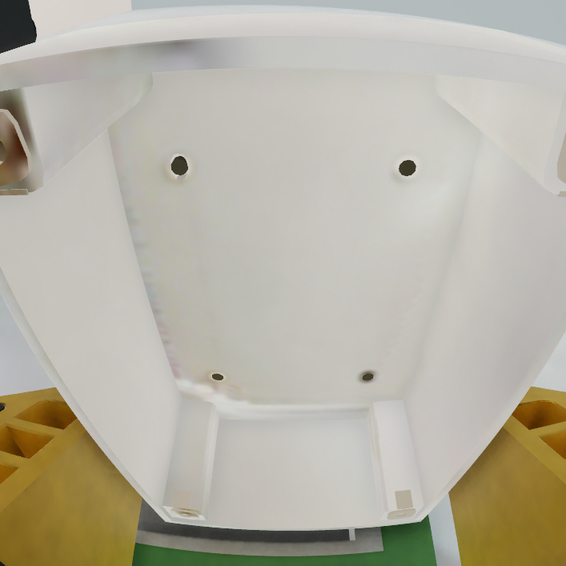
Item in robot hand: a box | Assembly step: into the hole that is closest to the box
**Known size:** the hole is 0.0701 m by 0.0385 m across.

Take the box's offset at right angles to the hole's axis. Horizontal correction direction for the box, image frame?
left
